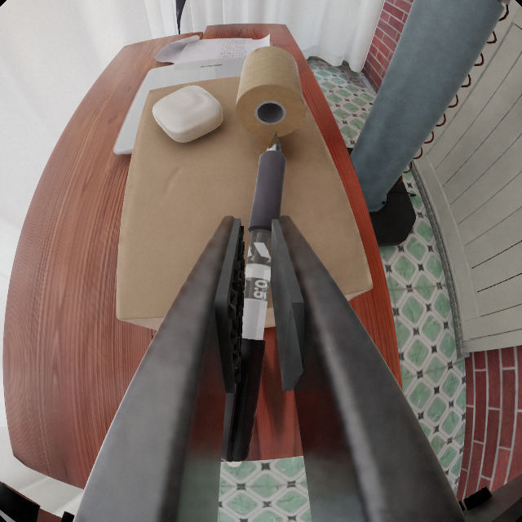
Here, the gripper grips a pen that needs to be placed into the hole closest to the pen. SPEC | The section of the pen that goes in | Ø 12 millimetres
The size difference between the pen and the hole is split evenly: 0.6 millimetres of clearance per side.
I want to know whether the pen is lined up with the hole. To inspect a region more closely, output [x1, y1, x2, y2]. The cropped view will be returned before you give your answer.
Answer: [200, 70, 330, 200]
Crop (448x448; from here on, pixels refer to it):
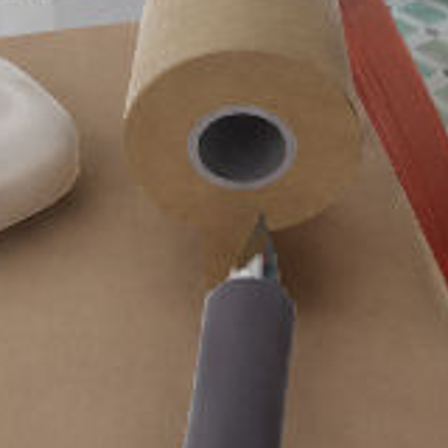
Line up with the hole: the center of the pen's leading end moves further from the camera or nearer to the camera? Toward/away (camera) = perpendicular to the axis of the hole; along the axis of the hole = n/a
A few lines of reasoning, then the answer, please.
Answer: Leading end at x=262, y=215, hole at x=242, y=148
Gap along the axis ≈ 13.9 mm
Pushed straight in, it lands at x=261, y=158
Its miss has a component of 9.7 px further from the camera
Scale that way ≈ 5.14 px/mm
Offset = 9.7 / 5.14 = 1.9 mm
Final answer: Nearer
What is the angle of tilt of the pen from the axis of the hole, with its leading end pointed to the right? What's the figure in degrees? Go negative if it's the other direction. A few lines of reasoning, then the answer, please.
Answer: Leading end at x=262, y=215
30 mm back along its center line: x=240, y=390
If it were straight, that would be at x=265, y=376
The difference has a component of 25.8 px to the left
At about 8.24 px/mm, that's 25.8 / 8.24 = 3.1 mm
Its back end leans asin(3.1 / 30) = 6° that way, so its leading end points to the right
Final answer: 6
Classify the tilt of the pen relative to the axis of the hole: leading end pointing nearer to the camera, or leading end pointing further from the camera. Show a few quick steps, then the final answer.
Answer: If it were straight, the pen would be seen about 40° from end-on
It's seen about 47° from end-on
Its back end leans 47 - 40 = 7° further from the camera, so its leading end points nearer to the camera
Final answer: Nearer
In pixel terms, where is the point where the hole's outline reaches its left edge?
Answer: x=197, y=149
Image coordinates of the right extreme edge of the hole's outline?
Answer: x=286, y=149
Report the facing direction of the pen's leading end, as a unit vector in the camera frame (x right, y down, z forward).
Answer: [0.12, -0.96, 0.24]
